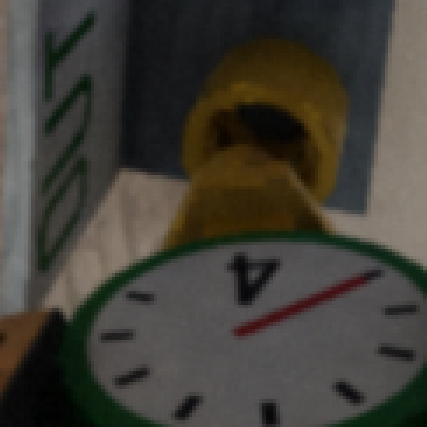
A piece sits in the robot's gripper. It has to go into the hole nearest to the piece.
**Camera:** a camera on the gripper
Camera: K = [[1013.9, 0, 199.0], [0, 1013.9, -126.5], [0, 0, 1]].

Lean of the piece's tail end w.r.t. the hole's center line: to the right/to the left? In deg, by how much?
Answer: Right, 11°
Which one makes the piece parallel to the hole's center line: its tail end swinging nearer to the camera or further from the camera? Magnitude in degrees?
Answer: Further, 11°
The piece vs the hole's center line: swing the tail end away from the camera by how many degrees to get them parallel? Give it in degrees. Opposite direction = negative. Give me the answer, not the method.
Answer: 11
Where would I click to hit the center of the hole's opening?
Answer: (258, 157)
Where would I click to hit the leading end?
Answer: (242, 180)
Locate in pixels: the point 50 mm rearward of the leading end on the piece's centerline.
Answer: (260, 338)
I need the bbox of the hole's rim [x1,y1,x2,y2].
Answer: [200, 103, 316, 210]
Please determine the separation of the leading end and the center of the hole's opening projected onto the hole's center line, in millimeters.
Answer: 8 mm
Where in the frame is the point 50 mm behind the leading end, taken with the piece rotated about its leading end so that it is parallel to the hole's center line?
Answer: (171, 376)
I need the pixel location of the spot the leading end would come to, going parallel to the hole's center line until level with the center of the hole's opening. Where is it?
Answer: (250, 158)
